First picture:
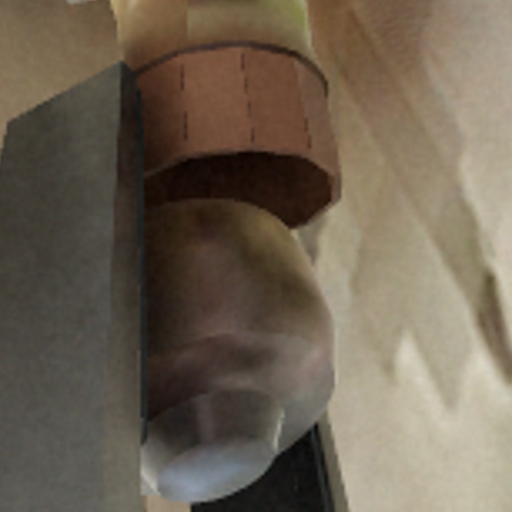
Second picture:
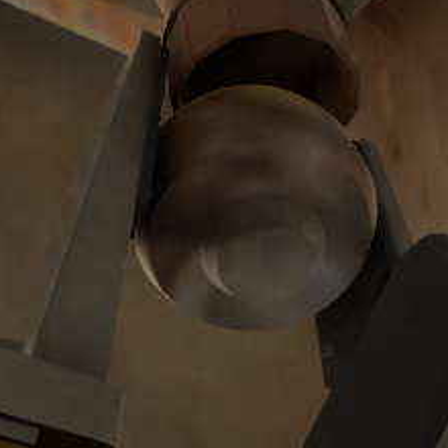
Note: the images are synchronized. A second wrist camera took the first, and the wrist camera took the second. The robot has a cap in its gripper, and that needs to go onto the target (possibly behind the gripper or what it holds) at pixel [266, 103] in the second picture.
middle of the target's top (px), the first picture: [231, 201]
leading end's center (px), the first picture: [176, 290]
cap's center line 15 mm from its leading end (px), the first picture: [197, 384]
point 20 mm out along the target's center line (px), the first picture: [245, 336]
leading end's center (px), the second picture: [247, 185]
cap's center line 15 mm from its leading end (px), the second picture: [257, 226]
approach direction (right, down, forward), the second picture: [-0.13, -0.72, 0.68]
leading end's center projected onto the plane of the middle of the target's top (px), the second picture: [240, 146]
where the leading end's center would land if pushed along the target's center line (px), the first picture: [173, 223]
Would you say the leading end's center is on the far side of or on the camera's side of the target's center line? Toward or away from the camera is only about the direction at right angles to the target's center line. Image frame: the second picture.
far side
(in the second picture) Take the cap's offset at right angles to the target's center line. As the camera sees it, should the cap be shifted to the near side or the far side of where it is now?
the near side
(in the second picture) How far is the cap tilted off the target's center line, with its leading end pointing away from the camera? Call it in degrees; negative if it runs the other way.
+19
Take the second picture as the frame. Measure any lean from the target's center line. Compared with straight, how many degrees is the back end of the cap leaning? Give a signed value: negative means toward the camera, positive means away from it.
-19°
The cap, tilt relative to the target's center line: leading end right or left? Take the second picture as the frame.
left
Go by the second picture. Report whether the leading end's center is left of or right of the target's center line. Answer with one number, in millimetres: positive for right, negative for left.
-6.6
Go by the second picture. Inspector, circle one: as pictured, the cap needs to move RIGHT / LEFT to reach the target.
Right
